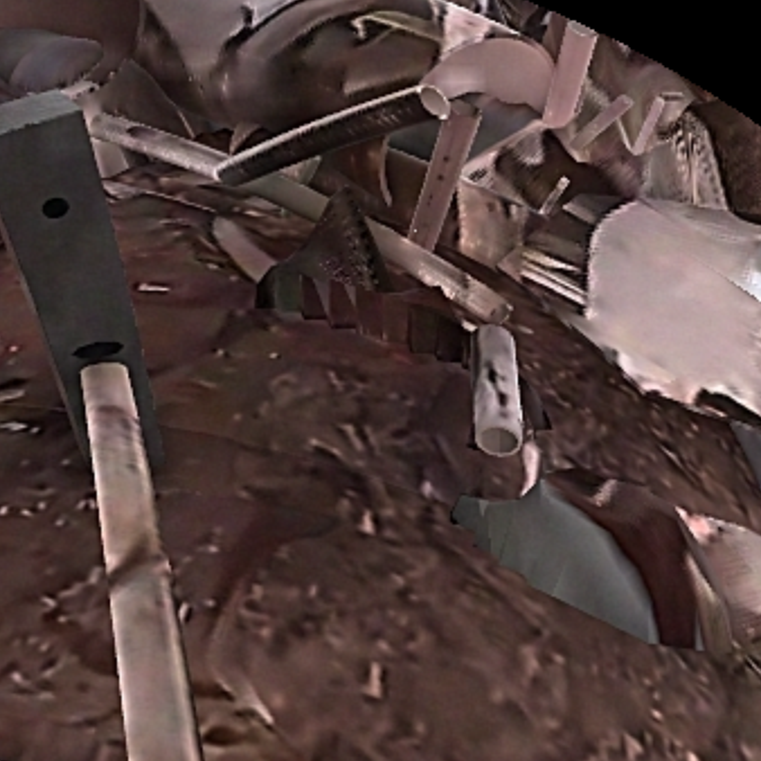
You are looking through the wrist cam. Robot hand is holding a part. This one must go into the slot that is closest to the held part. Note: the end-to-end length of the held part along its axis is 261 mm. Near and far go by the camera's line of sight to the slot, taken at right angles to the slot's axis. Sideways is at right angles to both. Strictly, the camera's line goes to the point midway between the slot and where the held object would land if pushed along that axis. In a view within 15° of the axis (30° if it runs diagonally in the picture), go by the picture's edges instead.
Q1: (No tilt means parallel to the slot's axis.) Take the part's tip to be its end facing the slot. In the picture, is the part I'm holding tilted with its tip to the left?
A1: No
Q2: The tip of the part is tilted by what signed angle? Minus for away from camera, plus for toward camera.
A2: -15°
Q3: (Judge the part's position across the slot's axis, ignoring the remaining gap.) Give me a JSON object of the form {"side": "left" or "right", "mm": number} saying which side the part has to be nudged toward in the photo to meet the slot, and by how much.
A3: {"side": "right", "mm": 2}
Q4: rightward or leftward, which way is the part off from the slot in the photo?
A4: leftward
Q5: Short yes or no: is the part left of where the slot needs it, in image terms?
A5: Yes
